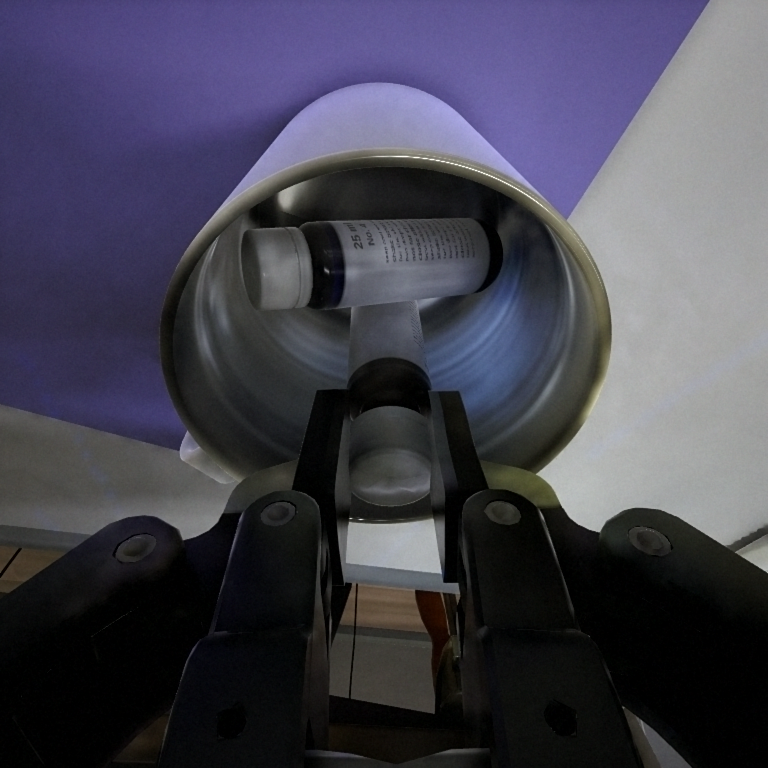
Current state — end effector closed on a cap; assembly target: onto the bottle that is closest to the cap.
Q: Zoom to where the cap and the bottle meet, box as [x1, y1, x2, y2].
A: [330, 340, 490, 500]
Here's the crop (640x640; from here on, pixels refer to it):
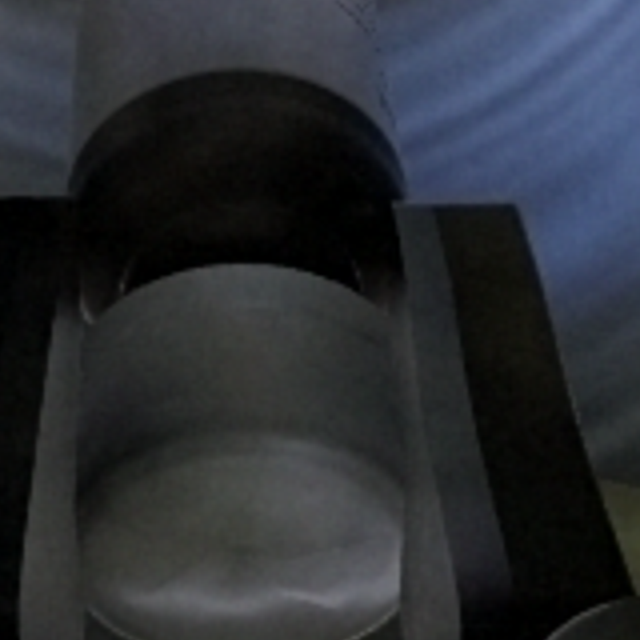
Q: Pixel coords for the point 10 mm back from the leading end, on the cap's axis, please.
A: (244, 512)
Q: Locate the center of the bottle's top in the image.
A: (243, 345)
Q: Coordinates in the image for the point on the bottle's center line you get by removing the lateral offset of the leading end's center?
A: (246, 404)
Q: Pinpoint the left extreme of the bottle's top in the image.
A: (118, 351)
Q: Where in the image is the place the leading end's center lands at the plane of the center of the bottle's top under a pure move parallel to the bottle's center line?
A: (238, 327)
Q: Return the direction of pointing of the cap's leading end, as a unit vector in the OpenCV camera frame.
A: [0.00, -0.65, 0.76]
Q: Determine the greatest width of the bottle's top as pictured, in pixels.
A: 247
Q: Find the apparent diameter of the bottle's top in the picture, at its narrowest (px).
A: 185
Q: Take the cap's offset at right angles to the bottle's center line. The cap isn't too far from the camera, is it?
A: No, it isn't.
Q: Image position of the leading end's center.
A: (241, 386)
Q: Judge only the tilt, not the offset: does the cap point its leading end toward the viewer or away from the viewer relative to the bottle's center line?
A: toward
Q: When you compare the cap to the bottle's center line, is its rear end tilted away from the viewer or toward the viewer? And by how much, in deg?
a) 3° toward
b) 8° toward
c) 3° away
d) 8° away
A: c
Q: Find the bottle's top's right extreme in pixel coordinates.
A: (367, 338)
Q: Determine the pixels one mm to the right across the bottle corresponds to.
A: 15.5
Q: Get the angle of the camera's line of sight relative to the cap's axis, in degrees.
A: 47
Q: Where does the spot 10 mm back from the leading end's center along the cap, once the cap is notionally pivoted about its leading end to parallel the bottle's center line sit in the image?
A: (247, 506)
